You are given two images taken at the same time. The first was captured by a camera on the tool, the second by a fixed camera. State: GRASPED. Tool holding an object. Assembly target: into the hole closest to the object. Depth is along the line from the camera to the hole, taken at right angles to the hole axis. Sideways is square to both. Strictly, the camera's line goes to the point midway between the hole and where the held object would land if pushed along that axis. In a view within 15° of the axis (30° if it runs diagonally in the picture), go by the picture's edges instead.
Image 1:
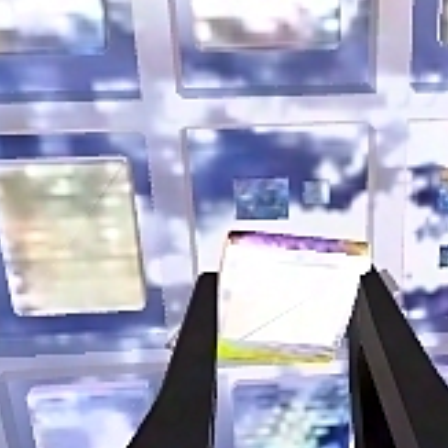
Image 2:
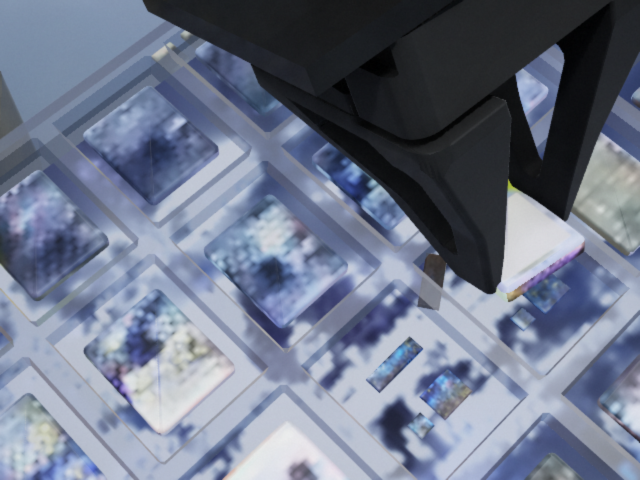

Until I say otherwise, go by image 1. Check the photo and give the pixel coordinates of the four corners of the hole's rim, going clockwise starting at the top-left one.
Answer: (179, 129), (376, 123), (372, 337), (198, 346)
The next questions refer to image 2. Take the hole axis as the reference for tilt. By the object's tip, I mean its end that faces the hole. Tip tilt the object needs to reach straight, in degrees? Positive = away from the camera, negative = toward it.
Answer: +7°
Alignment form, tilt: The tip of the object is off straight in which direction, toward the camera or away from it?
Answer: The tip is off straight by 7° toward the camera.
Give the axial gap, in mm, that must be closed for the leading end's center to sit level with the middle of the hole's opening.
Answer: 9 mm
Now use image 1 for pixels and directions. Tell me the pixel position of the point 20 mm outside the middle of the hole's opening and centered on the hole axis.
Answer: (288, 286)
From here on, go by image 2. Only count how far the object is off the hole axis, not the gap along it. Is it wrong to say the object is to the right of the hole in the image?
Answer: Yes
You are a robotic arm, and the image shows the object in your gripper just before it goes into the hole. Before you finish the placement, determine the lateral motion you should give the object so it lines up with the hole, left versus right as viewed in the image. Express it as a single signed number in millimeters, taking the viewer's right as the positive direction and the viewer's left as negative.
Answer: +6 mm
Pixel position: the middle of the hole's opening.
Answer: (520, 275)
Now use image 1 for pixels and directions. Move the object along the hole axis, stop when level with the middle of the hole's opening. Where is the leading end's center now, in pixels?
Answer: (281, 271)
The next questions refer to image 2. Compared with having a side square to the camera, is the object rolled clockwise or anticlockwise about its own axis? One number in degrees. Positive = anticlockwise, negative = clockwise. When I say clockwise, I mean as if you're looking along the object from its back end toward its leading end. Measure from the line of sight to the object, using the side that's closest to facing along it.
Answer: +31
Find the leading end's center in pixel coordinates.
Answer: (508, 243)
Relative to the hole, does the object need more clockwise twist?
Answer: No.
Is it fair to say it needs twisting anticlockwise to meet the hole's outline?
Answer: Yes
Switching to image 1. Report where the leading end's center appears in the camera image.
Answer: (283, 291)
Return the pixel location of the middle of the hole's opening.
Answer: (283, 240)
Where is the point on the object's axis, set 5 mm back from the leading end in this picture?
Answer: (285, 311)
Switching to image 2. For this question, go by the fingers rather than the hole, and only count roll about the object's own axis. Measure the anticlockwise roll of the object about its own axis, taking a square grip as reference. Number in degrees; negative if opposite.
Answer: -7
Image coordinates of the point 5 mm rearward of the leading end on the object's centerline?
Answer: (506, 231)
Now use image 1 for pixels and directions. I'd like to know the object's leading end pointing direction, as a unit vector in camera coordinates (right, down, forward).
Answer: [-0.11, -0.74, 0.67]
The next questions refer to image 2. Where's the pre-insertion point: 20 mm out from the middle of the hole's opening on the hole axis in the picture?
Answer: (536, 242)
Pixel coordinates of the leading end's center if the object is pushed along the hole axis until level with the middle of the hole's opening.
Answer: (502, 257)
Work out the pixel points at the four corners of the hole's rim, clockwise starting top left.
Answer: (412, 262), (499, 181), (630, 288), (544, 378)
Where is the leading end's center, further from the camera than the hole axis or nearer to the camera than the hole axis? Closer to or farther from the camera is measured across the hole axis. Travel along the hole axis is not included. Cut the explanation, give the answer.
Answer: further
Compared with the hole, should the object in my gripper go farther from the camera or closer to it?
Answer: It should go closer to the camera.
